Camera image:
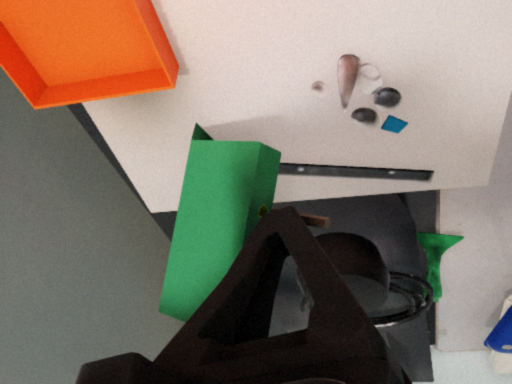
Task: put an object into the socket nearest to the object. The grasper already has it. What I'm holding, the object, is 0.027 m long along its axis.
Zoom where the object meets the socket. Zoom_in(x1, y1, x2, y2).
zoom_in(220, 120, 360, 260)
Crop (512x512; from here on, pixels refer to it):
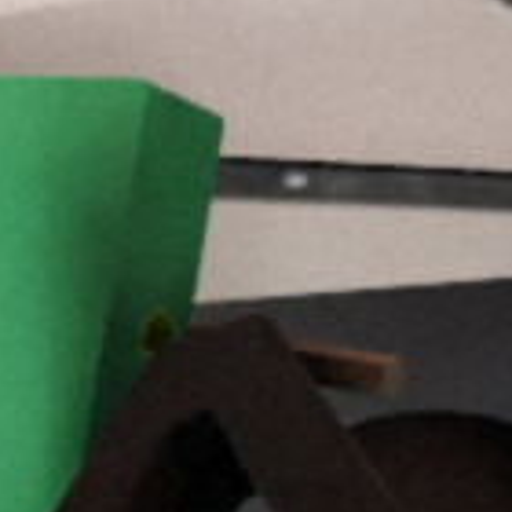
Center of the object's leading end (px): [194, 342]
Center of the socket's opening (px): [157, 335]
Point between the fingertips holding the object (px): [224, 354]
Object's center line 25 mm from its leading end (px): [378, 375]
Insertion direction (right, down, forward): [-0.81, -0.09, 0.58]
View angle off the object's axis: 50 deg
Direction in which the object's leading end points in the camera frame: [-0.73, -0.10, 0.68]
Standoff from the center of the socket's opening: 0.0078 m
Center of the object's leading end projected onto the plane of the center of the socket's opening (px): [138, 334]

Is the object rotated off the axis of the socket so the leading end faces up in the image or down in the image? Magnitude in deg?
Up, 1 deg

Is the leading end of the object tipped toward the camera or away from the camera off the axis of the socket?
Away

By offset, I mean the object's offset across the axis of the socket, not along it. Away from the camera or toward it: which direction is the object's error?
Toward the camera.

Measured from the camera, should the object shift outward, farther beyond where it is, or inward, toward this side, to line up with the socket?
Outward
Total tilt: 7 deg
